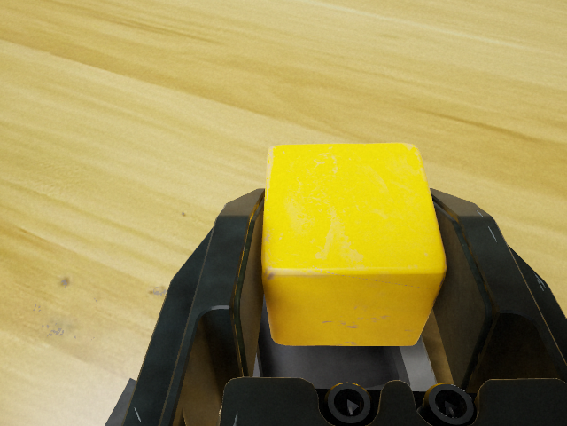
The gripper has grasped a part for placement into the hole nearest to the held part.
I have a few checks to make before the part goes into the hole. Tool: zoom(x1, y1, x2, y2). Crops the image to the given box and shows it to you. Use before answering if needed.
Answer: zoom(150, 126, 450, 426)
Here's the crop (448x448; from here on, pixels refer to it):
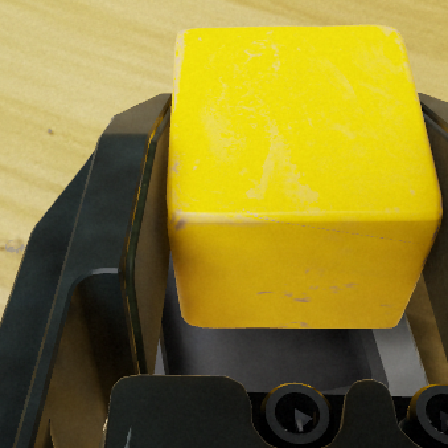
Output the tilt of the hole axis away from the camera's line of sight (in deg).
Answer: 13.4
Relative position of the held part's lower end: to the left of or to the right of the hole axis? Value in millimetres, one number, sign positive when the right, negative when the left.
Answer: 7
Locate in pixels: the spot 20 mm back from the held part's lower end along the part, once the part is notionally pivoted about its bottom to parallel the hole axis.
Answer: (289, 200)
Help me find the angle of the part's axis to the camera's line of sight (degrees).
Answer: 30.1
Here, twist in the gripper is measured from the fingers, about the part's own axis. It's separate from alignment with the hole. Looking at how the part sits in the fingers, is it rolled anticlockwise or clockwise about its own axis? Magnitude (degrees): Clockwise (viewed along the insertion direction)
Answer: 1.4° anticlockwise
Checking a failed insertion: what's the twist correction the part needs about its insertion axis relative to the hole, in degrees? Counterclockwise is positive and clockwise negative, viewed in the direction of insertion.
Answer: 11.4°
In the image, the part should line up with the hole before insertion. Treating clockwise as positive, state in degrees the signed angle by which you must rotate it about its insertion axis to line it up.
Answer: -11.4°
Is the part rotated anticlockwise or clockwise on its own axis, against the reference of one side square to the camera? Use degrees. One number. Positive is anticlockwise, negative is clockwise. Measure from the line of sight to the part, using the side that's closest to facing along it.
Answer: 8.2
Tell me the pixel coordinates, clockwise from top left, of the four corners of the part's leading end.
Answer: (188, 158), (368, 156), (398, 331), (182, 331)
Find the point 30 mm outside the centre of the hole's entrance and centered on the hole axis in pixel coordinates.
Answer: (252, 263)
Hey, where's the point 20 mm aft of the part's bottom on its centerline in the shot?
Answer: (288, 180)
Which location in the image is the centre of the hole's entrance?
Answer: (250, 300)
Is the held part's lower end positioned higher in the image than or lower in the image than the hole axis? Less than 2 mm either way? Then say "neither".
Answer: Higher
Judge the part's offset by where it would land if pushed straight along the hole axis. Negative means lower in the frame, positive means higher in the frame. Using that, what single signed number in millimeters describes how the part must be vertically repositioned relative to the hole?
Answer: -7 mm
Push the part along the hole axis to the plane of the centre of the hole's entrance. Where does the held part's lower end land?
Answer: (278, 269)
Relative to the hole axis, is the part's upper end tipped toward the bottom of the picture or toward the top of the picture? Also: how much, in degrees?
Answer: 11.3° up
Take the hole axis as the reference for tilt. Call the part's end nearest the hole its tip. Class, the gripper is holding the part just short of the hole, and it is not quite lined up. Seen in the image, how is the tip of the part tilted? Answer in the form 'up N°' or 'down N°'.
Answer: down 11.3°
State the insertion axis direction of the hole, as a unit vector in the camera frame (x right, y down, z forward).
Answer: [0.06, 0.46, 0.89]
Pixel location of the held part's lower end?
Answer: (283, 236)
